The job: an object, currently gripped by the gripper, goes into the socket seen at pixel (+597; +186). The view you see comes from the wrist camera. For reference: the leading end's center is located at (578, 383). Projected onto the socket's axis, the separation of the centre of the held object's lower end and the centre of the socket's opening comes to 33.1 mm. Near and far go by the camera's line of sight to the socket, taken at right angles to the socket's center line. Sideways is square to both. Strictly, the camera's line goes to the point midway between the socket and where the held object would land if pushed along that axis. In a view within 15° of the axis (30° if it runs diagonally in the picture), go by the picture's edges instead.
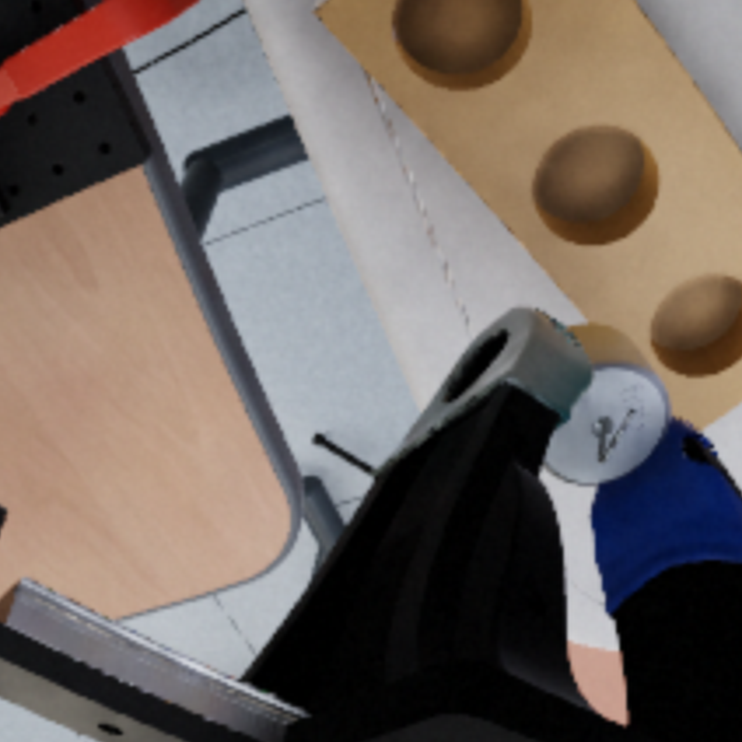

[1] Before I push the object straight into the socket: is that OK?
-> No. Swing the object's back end 6 deg left, pivoting on its leading end. Shift the object 18.3 mm right and 18.5 mm closer to the camera. Then guide it straight in.

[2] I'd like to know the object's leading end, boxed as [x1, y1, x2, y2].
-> [511, 321, 643, 441]

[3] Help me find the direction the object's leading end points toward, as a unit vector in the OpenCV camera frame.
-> [-0.19, -0.46, 0.87]

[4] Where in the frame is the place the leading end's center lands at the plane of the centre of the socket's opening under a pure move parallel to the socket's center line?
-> (548, 298)

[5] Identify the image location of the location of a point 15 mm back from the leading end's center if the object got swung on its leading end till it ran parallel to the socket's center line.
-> (595, 431)

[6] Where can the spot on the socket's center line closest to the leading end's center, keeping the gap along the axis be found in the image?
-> (637, 256)

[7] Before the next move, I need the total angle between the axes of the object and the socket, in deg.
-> 6

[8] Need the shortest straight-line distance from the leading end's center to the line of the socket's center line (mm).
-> 26.0
